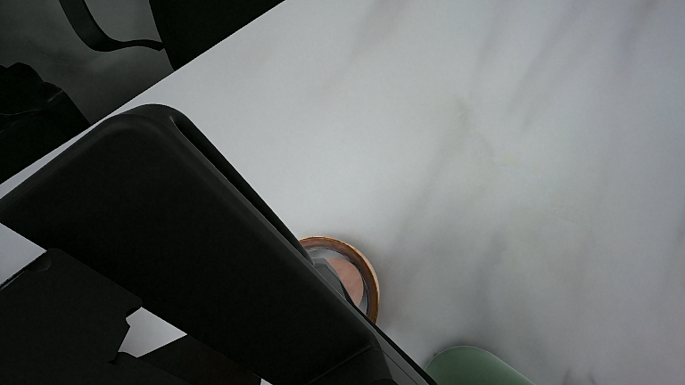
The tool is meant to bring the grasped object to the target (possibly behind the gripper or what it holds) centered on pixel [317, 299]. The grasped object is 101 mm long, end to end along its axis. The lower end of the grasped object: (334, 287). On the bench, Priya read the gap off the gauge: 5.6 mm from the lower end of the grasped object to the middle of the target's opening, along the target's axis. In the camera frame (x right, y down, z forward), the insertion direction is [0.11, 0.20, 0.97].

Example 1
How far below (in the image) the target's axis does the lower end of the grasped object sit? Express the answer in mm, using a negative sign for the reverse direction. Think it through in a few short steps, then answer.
Leading end at (334, 287), target at (317, 299)
Gap along the axis ≈ 5.6 mm
Pushed straight in, it lands at (335, 286)
Its miss has a component of 14.0 px up in the image
Scale that way ≈ 1.37 px/mm
Offset = 14.0 / 1.37 = 10.2 mm
=> -10.2
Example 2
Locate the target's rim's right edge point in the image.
(368, 300)
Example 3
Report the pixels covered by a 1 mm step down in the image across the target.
1.4
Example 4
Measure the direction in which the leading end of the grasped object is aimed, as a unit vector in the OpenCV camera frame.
[0.22, 0.18, 0.96]
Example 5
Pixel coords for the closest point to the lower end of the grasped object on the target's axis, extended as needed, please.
(316, 301)
